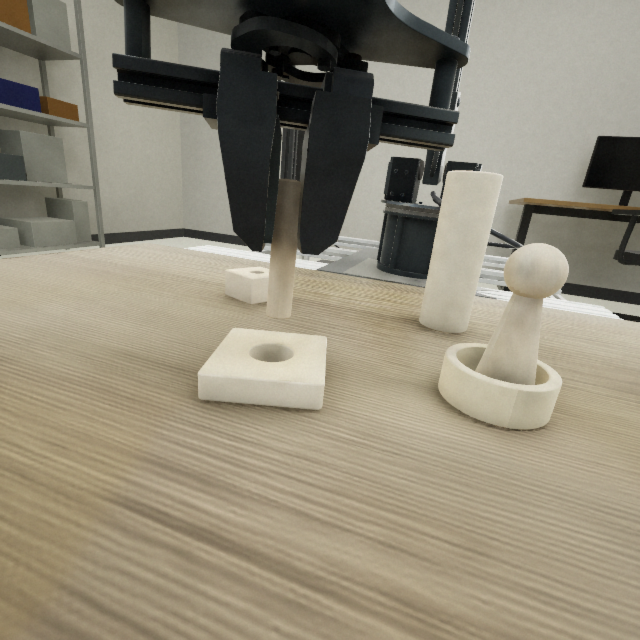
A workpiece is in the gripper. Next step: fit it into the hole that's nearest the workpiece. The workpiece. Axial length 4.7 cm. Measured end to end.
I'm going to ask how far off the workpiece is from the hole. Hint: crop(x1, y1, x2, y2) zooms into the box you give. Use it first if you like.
crop(180, 230, 380, 430)
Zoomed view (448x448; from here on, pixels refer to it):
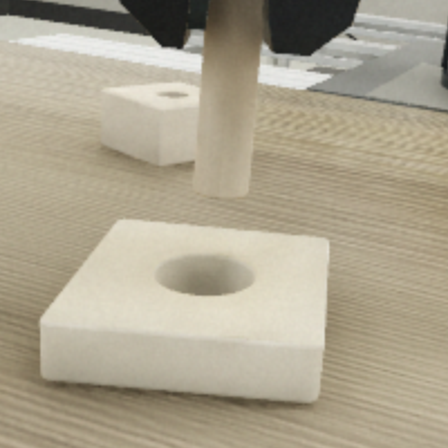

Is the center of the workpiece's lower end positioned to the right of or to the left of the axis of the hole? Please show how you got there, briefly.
Lower end at [220, 193], hole at [204, 272]
Gap along the axis ≈ 17.0 mm
Pushed straight in, it lands at [214, 289]
Its miss has a component of 10.8 px to the right
Scale that way ≈ 5.84 px/mm
Offset = 10.8 / 5.84 = 1.8 mm
=> Right

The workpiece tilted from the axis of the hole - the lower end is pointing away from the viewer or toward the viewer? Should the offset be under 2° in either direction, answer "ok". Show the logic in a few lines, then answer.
If it were straight, the workpiece would be seen about 71° from end-on
It's seen about 75° from end-on
Its tail end leans 75 - 71 = 4° away from the viewer, so its lower end points toward the viewer
=> Toward

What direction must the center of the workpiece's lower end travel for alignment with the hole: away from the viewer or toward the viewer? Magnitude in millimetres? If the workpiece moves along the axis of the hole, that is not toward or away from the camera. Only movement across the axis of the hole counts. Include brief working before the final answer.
Lower end at [220, 193], hole at [204, 272]
Gap along the axis ≈ 17.0 mm
Pushed straight in, it lands at [214, 289]
Its miss has a component of 16.3 px toward the viewer
Scale that way ≈ 2.46 px/mm
Offset = 16.3 / 2.46 = 6.6 mm
=> Away, 6.6 mm

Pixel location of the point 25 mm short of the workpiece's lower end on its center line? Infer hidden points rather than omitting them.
[232, 37]

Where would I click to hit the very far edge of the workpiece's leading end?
[220, 186]

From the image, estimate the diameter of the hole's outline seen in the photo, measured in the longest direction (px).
101 px

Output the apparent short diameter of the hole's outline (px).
41 px

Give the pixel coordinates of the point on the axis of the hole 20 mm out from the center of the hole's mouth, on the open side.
[210, 163]

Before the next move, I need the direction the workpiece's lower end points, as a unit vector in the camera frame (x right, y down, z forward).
[-0.11, 0.96, 0.26]

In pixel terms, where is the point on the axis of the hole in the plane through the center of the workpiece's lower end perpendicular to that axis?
[209, 180]

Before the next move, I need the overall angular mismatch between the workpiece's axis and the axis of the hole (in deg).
4°
